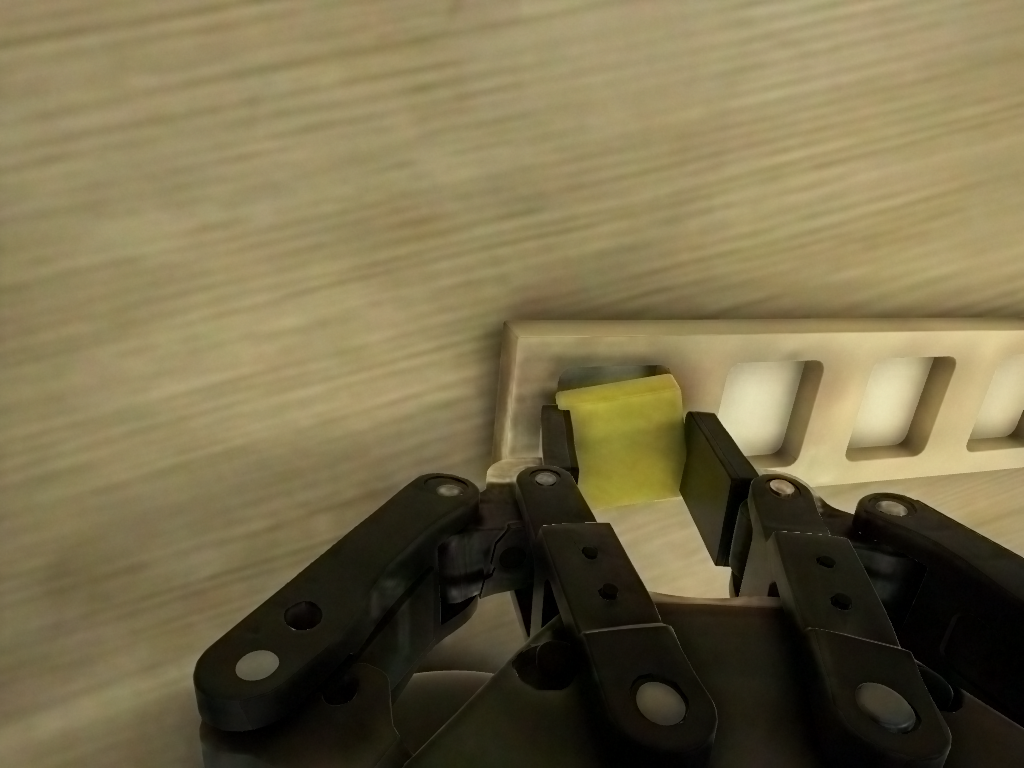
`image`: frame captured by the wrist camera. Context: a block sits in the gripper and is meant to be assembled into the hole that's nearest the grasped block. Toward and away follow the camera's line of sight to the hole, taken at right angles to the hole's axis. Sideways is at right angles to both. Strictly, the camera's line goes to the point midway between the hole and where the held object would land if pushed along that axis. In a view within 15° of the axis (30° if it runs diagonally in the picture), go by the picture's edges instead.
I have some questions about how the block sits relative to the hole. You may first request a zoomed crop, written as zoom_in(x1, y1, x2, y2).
zoom_in(480, 270, 740, 530)
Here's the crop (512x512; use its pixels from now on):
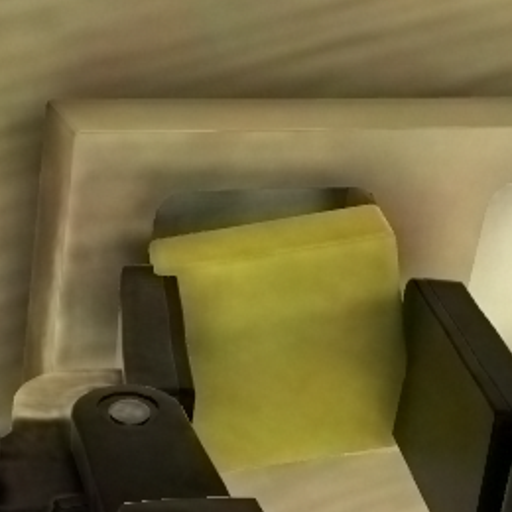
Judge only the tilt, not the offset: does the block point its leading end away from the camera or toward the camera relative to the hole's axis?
Away
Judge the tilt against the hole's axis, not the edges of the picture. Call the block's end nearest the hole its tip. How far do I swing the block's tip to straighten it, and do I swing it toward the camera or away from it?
12°, toward the camera
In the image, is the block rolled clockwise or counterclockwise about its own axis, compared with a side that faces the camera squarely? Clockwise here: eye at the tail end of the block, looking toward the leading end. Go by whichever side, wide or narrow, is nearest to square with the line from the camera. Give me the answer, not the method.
Clockwise
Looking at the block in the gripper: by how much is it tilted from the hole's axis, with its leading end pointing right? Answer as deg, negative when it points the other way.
11
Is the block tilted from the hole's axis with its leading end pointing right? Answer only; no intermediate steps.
Yes
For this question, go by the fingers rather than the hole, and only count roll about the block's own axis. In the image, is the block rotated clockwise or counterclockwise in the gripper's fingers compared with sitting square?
counterclockwise
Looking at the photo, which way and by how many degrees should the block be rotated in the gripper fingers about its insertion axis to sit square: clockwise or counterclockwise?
clockwise, 13°
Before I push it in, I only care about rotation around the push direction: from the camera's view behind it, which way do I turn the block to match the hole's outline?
Clockwise
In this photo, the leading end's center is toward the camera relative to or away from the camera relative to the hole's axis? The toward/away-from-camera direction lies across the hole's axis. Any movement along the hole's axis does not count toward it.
Toward
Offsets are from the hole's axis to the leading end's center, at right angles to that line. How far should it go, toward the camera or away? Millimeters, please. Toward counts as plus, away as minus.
-1.4 mm
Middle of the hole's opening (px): (253, 308)
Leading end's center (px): (275, 323)
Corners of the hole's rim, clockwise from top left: (157, 191), (382, 186), (337, 410), (127, 427)
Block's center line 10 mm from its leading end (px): (286, 358)
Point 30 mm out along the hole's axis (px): (353, 419)
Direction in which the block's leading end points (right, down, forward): [0.00, -0.38, 0.92]
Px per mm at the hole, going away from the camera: 5.7
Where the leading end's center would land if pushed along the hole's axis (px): (252, 298)
